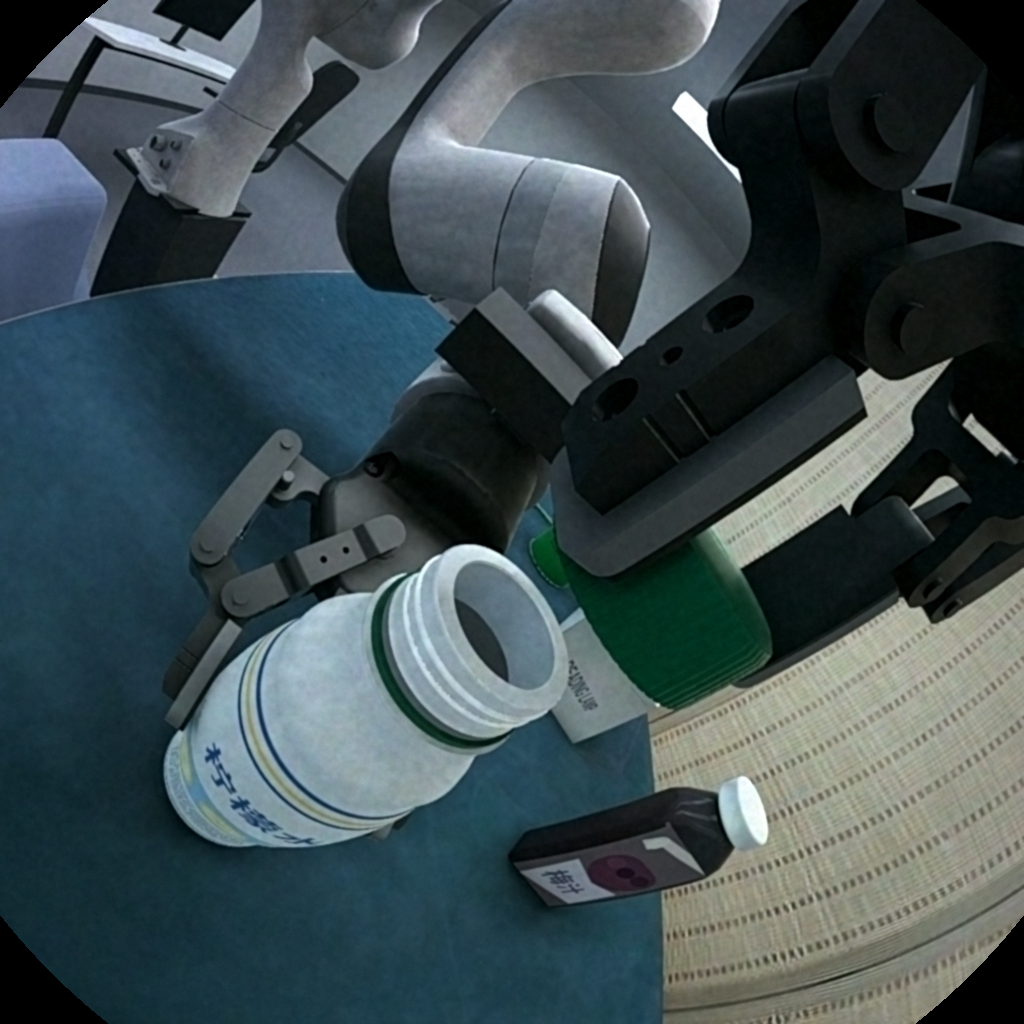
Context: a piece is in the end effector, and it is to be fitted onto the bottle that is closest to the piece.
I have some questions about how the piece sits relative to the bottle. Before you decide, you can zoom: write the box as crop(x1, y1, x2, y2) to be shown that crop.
crop(310, 400, 730, 820)
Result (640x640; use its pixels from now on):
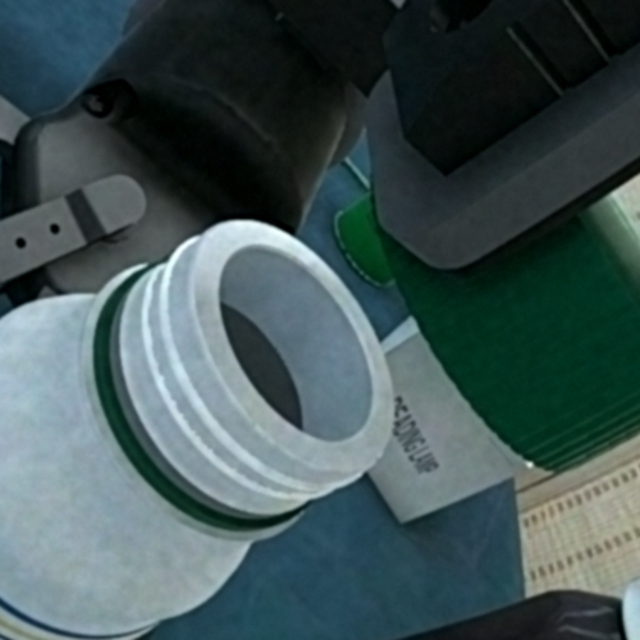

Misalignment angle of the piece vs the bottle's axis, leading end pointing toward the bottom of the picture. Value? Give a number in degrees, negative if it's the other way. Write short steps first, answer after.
Leading end at (489, 303)
10 mm back along its center line: (563, 257)
If it were straight, that would be at (562, 256)
The difference has a component of 0.6 px toward the bottom of the picture
At about 9.08 px/mm, that's 0.6 / 9.08 = 0.1 mm
Its rear end leans asin(0.1 / 10) = 1° that way, so its leading end points toward the top of the picture
Answer: -1

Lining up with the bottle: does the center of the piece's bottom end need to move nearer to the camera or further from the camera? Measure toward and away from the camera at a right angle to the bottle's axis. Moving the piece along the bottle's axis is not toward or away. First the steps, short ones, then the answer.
Leading end at (489, 303), bottle at (304, 339)
Gap along the axis ≈ 19.5 mm
Pushed straight on, it lands at (360, 381)
Its miss has a component of 25.8 px further from the camera
Scale that way ≈ 4.29 px/mm
Offset = 25.8 / 4.29 = 6.0 mm
Answer: nearer

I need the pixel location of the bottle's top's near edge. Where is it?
(218, 380)

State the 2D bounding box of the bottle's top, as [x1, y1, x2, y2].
[190, 218, 397, 473]

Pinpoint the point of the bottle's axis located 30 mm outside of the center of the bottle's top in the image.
(516, 197)
